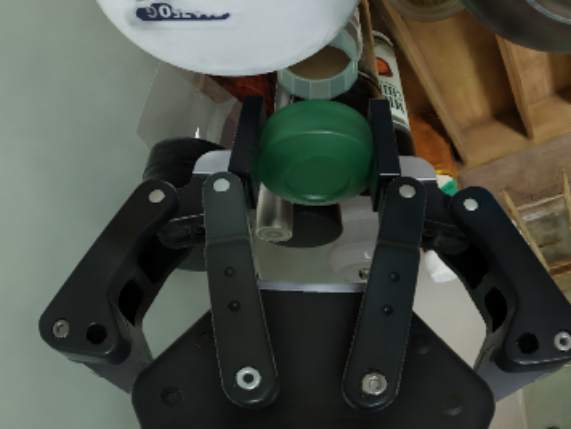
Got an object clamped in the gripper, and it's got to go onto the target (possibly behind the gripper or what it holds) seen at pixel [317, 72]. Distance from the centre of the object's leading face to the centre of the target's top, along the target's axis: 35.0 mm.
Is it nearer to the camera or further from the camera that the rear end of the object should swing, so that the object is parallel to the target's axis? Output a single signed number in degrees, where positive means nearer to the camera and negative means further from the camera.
-5

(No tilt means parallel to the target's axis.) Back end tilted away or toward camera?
toward

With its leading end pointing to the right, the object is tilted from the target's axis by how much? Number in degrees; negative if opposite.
0

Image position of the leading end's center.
(316, 139)

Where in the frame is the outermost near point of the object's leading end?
(316, 98)

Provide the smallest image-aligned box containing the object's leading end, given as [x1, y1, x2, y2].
[261, 98, 371, 173]

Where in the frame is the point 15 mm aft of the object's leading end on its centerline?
(317, 172)

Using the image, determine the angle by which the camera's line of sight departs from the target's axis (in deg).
44°

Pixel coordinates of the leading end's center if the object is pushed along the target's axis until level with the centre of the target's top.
(316, 72)
